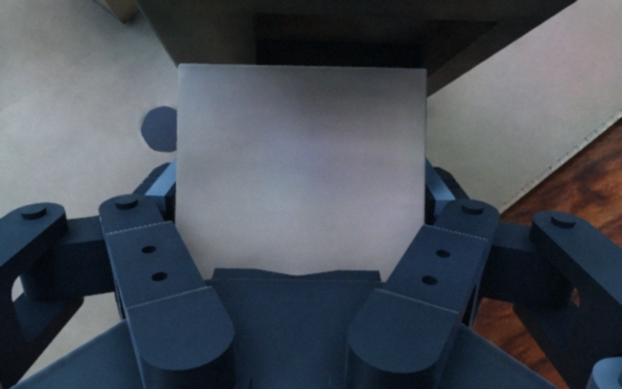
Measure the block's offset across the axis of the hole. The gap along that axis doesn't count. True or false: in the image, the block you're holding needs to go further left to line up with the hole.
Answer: False
